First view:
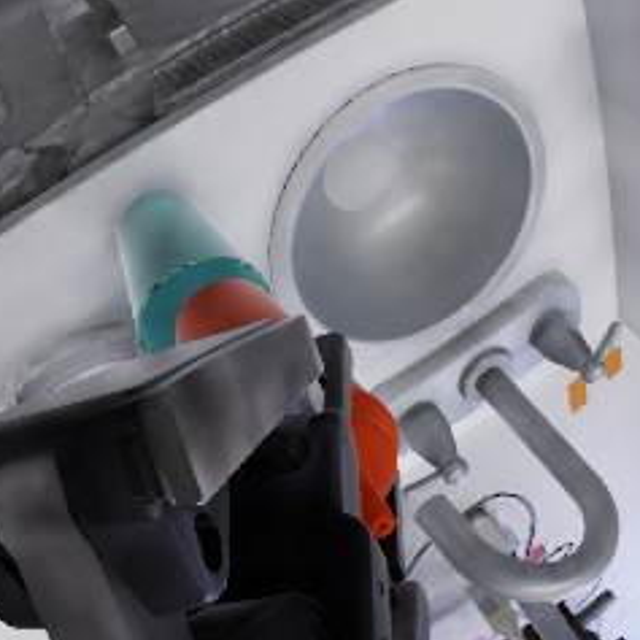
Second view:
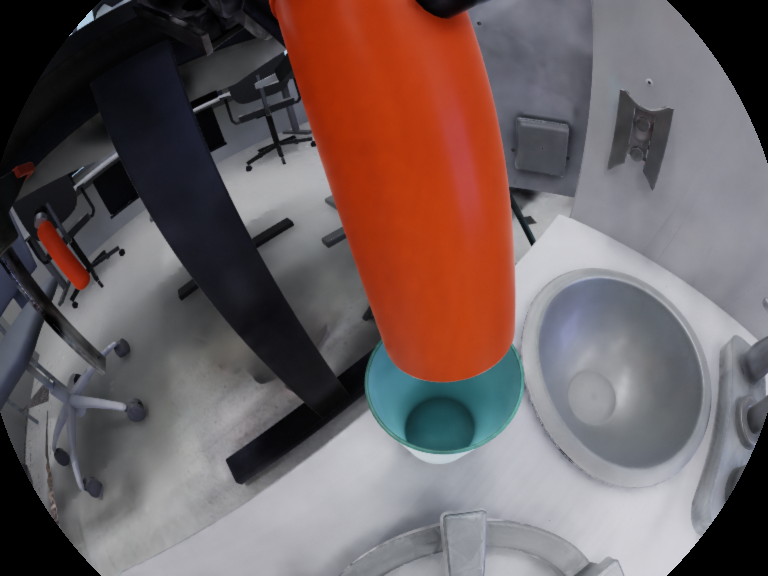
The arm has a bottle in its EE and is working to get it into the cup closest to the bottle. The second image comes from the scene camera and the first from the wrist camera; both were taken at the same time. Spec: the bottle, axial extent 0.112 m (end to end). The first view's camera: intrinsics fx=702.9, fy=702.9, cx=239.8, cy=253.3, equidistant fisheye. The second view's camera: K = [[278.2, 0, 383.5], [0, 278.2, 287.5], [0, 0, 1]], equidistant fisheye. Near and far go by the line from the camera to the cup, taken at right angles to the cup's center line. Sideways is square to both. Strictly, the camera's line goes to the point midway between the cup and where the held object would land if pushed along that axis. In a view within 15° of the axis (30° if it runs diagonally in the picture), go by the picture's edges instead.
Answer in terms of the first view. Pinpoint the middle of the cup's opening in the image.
(206, 318)
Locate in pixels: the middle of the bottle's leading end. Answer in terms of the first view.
(226, 328)
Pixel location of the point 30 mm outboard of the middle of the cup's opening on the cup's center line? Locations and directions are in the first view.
(234, 372)
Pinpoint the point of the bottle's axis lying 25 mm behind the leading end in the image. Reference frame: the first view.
(249, 357)
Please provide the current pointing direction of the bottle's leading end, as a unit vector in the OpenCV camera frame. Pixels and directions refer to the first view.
[-0.28, -0.25, 0.93]
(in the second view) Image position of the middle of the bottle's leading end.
(449, 332)
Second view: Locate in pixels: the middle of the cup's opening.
(445, 373)
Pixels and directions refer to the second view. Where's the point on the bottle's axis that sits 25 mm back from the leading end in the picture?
(434, 247)
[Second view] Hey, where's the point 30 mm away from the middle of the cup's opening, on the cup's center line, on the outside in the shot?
(449, 310)
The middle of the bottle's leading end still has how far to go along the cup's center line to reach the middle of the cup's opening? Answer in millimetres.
13.8 mm
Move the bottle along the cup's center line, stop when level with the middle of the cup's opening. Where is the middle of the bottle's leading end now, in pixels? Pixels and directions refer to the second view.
(447, 357)
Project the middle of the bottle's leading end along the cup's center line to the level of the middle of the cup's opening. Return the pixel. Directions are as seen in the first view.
(214, 305)
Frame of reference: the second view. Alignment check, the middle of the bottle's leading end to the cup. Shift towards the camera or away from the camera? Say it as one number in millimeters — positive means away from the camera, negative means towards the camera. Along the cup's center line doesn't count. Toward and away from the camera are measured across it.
-5.6
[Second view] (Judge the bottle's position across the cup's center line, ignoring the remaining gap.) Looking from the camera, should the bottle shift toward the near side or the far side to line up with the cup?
Near side
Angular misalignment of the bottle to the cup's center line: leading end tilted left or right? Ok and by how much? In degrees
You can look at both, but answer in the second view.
9.3 deg right
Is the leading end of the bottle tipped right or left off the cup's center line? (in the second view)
Right
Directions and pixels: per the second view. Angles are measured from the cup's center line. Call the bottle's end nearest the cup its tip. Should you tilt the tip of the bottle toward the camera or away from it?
away
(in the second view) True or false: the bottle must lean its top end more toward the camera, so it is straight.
True
